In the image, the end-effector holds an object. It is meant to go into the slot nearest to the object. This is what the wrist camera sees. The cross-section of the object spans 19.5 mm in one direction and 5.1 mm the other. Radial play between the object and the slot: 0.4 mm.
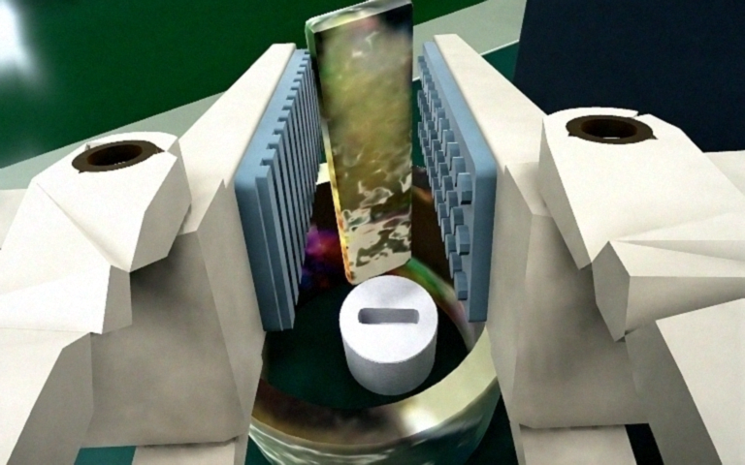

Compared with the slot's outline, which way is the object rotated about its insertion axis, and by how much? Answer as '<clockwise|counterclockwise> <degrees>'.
counterclockwise 27.4
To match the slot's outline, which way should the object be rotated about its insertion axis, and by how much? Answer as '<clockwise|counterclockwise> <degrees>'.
clockwise 27.4
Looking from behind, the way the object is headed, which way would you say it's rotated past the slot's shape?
Counterclockwise.
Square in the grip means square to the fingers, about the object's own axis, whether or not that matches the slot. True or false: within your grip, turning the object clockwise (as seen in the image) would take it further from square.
False
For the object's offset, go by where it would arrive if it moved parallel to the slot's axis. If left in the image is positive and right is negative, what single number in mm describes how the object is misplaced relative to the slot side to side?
+2.1 mm
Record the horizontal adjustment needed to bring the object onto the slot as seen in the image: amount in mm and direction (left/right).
2.1 mm right
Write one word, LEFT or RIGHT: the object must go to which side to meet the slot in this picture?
RIGHT
